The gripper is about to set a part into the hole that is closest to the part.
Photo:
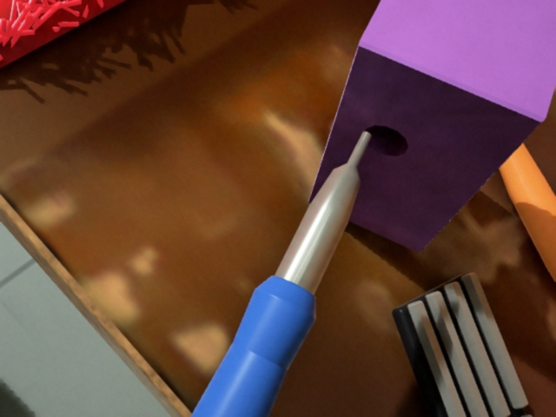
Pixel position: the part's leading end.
(367, 134)

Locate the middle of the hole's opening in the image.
(385, 141)

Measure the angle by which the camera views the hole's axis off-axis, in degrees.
55°

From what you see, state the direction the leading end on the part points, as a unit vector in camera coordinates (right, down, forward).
[0.44, -0.86, 0.25]

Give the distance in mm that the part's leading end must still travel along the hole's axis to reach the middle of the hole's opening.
2.3 mm

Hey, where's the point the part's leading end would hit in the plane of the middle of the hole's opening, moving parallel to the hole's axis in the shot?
(372, 123)

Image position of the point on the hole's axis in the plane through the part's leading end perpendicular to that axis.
(380, 151)

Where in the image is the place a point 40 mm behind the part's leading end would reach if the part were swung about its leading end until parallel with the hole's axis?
(257, 367)

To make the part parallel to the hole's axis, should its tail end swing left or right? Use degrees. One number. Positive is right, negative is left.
1

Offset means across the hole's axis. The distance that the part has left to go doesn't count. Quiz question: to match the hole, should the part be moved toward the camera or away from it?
Away from it

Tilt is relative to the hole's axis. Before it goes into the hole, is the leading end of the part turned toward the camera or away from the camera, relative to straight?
toward
